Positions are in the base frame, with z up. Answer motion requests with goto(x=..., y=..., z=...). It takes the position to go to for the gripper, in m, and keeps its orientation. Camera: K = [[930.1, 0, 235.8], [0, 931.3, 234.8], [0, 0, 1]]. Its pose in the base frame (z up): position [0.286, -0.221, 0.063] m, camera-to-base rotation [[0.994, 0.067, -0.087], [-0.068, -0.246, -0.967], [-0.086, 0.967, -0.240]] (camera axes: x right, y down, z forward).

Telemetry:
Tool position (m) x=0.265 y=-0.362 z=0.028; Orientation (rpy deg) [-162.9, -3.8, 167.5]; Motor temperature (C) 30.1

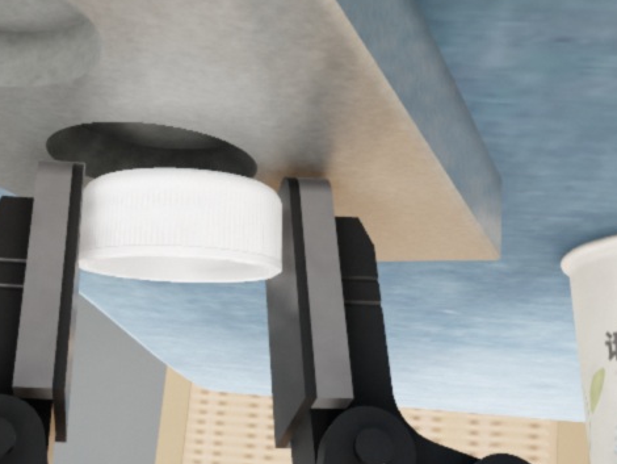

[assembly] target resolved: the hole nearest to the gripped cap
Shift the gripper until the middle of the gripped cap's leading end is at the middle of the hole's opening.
goto(x=0.260, y=-0.359, z=0.025)
